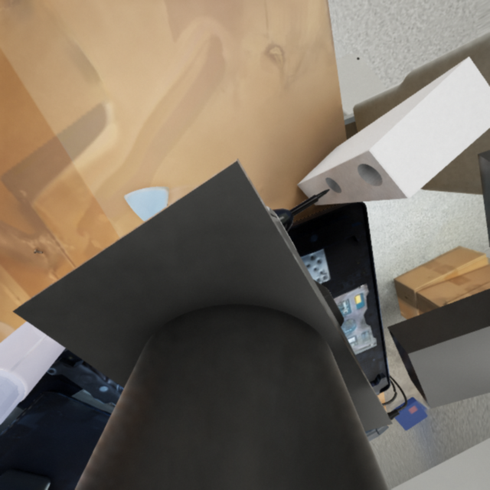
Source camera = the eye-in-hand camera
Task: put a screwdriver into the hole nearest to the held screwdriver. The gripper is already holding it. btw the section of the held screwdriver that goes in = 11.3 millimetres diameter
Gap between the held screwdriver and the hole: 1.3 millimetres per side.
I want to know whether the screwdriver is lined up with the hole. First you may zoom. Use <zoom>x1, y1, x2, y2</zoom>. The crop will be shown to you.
<zoom>270, 160, 370, 260</zoom>
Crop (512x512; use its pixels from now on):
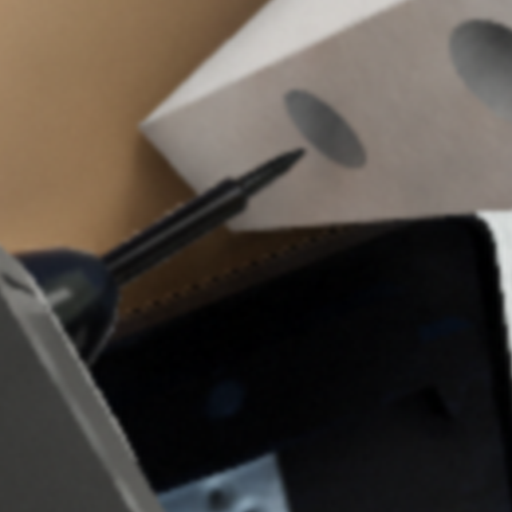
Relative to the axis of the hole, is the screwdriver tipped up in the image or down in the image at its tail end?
up
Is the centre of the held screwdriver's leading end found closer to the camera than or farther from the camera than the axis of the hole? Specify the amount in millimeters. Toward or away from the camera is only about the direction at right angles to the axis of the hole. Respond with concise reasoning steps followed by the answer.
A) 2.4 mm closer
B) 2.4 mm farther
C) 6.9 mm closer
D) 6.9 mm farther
Leading end at (304, 150), hole at (324, 130)
Gap along the axis ≈ 4.4 mm
Pushed straight in, it lands at (330, 125)
Its miss has a component of 7.2 px closer to the camera
Scale that way ≈ 3.04 px/mm
Offset = 7.2 / 3.04 = 2.4 mm
Answer: A
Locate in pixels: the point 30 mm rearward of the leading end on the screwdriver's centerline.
(100, 278)
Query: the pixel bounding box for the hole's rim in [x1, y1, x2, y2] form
[284, 89, 366, 169]
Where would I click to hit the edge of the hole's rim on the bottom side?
(362, 167)
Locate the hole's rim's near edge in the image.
(340, 115)
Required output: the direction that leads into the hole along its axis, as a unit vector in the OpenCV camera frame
[0.72, -0.68, -0.11]
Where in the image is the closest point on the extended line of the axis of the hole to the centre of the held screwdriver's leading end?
(298, 154)
